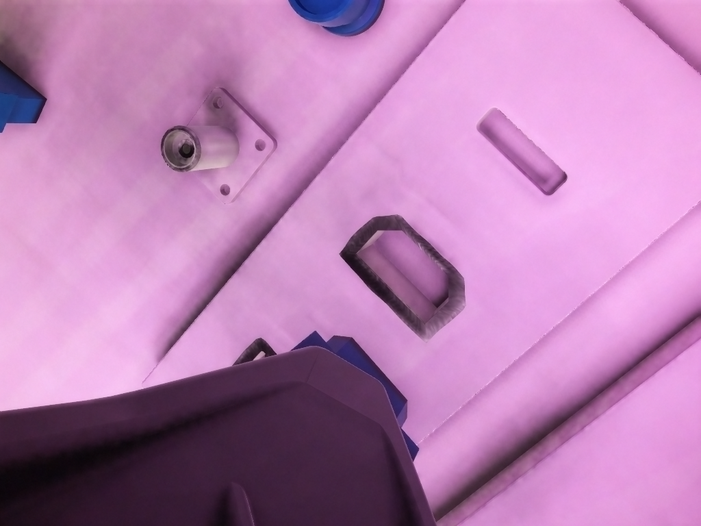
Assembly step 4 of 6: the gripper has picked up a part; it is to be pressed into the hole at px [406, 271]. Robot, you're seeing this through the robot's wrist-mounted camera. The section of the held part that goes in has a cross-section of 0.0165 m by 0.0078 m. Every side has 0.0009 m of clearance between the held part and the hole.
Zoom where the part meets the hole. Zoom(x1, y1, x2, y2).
zoom(180, 120, 570, 510)
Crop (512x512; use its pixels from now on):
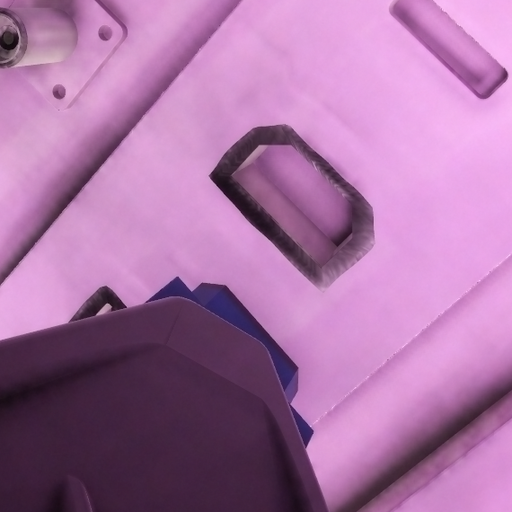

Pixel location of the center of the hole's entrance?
(297, 198)

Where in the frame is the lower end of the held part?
(238, 345)

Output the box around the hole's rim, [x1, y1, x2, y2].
[234, 144, 352, 266]

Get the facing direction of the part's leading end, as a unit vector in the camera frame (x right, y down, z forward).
[0.33, -0.21, 0.92]

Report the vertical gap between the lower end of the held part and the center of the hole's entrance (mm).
23.4

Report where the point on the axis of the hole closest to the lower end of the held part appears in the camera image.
(248, 241)

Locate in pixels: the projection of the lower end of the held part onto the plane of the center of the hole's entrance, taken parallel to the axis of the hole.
(288, 284)

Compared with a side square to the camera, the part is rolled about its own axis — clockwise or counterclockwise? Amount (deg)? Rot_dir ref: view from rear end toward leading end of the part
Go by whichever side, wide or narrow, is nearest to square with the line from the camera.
10° clockwise

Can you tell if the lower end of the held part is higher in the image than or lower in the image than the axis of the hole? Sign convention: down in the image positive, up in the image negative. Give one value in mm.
12.5

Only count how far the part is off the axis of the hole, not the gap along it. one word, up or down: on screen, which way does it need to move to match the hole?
up

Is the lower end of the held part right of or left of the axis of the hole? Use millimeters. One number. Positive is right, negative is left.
-1.0

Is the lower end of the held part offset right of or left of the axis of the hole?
Left

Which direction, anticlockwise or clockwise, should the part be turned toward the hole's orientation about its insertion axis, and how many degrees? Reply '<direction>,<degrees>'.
anticlockwise,4
